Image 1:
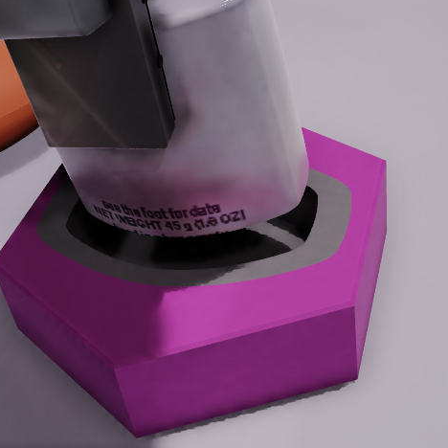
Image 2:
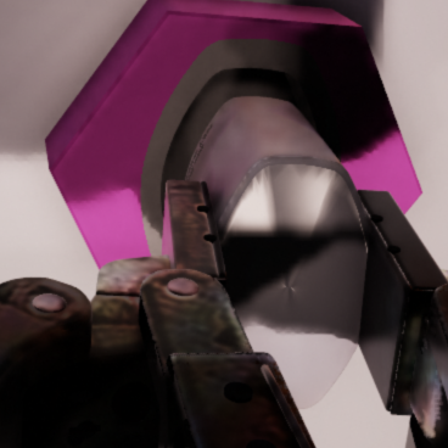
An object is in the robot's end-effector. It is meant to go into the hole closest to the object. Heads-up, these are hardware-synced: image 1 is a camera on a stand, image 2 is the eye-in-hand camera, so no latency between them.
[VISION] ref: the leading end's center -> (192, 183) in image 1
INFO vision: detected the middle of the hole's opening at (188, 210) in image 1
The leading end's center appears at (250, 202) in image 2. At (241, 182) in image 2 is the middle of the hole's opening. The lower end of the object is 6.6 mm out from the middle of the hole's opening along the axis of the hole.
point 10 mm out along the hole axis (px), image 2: (253, 200)
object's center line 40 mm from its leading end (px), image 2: (283, 275)
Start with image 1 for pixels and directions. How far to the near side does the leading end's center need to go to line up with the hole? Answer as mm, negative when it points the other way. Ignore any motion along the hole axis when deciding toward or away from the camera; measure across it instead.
-0.3
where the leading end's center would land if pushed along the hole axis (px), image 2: (242, 190)
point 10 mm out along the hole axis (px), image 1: (180, 171)
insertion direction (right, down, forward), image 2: [-0.10, -0.27, 0.96]
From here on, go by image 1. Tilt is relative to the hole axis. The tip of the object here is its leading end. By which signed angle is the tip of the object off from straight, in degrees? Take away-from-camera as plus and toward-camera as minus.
+5°
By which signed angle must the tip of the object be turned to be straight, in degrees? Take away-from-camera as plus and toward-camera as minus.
-5°
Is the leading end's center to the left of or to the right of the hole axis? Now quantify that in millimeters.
right, 1.9 mm
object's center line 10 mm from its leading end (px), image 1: (179, 146)
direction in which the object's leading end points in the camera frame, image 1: [0.31, 0.68, 0.66]
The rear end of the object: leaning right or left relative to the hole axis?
left
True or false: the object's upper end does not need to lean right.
false
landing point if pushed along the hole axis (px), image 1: (197, 208)
